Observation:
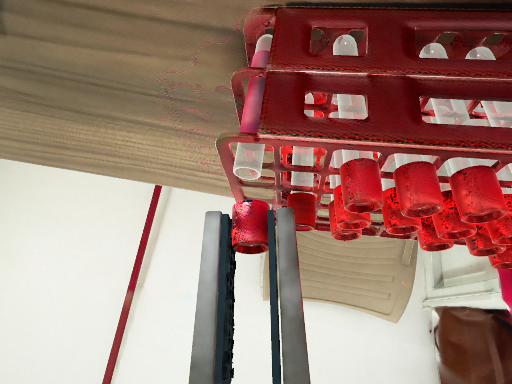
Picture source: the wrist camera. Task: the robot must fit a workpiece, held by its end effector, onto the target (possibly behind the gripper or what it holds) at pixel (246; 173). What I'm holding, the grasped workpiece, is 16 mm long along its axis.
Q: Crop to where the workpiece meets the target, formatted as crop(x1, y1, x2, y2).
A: crop(200, 140, 350, 290)
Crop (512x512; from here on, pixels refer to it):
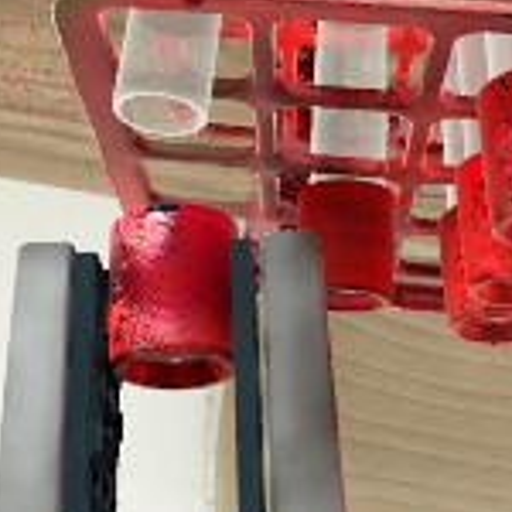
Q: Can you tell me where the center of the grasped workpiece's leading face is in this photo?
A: (174, 230)
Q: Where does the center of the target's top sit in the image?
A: (159, 114)
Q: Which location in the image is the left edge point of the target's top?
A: (111, 106)
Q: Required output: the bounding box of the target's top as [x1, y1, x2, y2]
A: [111, 91, 208, 136]
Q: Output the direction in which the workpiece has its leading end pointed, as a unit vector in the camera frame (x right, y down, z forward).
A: [-0.01, -0.88, 0.47]
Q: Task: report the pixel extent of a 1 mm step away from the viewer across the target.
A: 3.8
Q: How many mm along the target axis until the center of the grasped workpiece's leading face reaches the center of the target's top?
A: 13.9 mm
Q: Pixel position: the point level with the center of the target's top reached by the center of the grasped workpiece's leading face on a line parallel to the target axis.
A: (191, 119)
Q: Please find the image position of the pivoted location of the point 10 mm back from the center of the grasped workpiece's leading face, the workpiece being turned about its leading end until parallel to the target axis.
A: (161, 316)
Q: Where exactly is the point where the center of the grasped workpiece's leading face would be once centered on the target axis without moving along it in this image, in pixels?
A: (141, 225)
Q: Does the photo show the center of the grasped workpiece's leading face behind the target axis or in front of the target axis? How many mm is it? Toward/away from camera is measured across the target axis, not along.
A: behind, 0.1 mm
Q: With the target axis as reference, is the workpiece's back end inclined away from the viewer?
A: no
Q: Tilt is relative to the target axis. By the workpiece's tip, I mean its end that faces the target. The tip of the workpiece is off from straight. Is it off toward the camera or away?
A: away
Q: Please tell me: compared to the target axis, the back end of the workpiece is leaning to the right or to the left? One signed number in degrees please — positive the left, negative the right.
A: -7.8
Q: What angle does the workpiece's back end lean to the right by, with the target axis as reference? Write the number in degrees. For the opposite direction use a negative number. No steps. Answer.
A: 7.8
